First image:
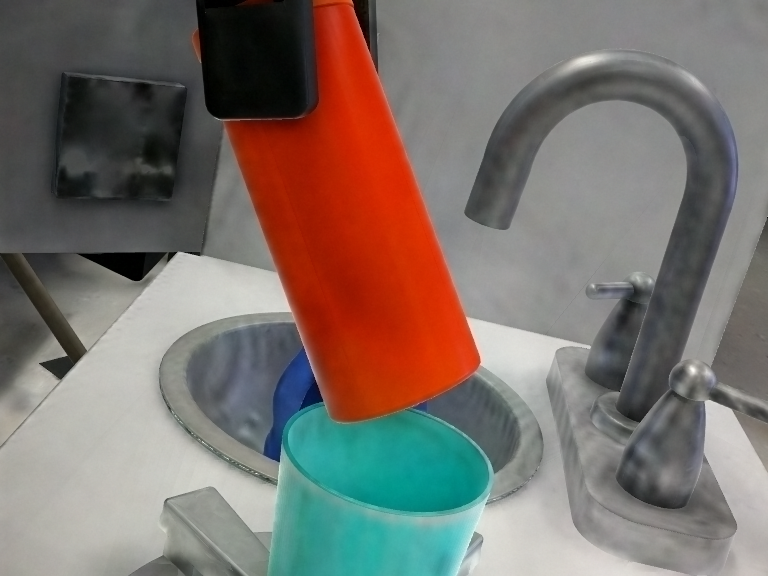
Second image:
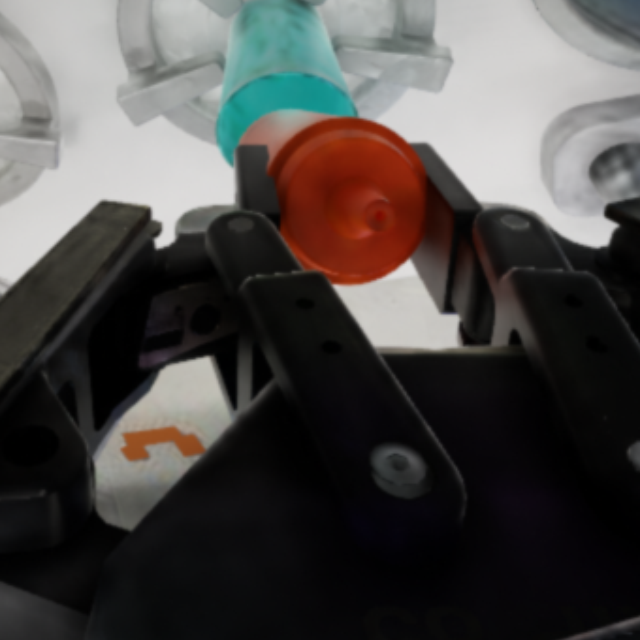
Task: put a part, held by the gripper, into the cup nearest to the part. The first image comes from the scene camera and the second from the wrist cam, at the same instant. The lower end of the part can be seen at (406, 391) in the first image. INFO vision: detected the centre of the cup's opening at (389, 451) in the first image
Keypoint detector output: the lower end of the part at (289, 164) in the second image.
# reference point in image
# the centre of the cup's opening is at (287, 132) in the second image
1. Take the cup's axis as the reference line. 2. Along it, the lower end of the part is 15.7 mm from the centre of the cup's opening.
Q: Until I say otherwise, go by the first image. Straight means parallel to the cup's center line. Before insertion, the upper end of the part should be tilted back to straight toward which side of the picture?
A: Right
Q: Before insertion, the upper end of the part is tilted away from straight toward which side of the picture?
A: Left
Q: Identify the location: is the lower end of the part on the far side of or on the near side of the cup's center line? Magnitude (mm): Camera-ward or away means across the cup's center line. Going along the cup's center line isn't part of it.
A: 0 mm
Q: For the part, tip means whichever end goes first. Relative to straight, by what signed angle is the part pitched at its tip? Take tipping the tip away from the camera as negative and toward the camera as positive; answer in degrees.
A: +12°
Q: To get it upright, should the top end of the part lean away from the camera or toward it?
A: toward
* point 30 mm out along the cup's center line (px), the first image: (419, 332)
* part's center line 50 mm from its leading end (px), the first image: (324, 179)
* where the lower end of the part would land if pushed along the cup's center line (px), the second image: (286, 134)
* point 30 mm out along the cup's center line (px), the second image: (292, 193)
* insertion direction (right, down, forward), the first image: [-0.21, 0.91, 0.34]
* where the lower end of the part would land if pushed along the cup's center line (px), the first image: (391, 452)
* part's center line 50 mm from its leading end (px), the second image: (316, 177)
